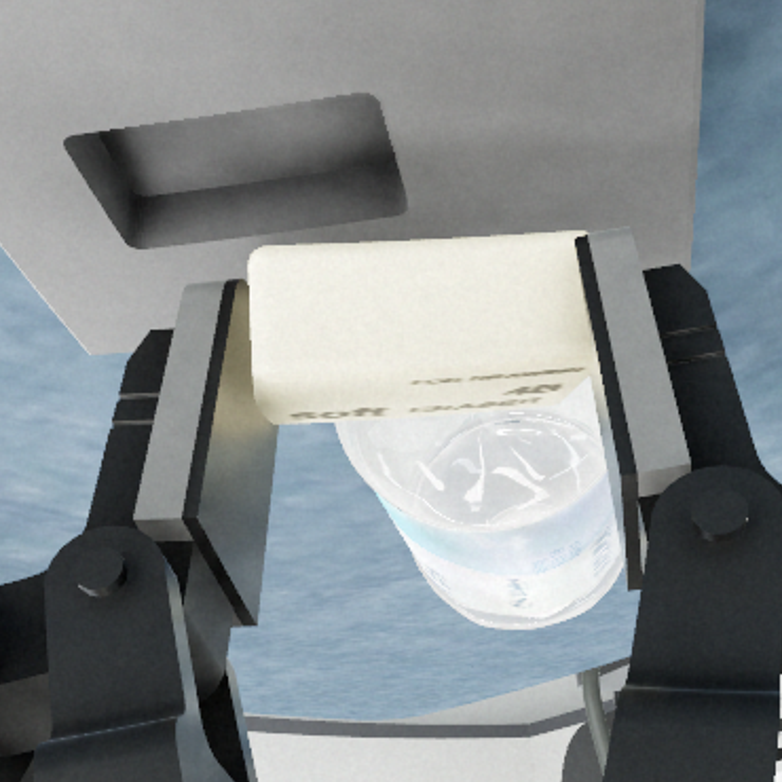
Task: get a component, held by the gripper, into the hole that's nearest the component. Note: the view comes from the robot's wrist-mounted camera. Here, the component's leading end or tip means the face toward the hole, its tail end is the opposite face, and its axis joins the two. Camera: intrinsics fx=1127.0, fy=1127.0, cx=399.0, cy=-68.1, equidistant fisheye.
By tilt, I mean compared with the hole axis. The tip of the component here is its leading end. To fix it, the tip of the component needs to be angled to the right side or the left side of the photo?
It needs to be angled to the right side.
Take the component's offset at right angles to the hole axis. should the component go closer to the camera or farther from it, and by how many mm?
farther from the camera, 2.8 mm
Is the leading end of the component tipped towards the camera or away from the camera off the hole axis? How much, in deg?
12° towards
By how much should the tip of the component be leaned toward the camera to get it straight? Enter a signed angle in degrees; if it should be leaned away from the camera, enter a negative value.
-12°
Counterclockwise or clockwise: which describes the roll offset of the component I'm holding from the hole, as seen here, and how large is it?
Clockwise, 15°.
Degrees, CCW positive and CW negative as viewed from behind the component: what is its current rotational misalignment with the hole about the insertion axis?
-15°
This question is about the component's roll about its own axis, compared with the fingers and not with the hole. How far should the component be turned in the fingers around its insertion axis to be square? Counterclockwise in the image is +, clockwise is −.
15°
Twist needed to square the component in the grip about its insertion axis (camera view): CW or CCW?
CCW
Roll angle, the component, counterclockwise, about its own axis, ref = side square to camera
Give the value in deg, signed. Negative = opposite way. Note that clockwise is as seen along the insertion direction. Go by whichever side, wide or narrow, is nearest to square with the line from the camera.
-9
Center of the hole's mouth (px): [241, 179]
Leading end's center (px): [413, 272]
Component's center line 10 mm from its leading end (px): [421, 350]
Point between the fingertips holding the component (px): [418, 342]
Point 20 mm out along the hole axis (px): [238, 309]
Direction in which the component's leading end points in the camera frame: [-0.09, -0.81, 0.59]
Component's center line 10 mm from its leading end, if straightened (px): [420, 343]
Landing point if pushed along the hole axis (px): [403, 162]
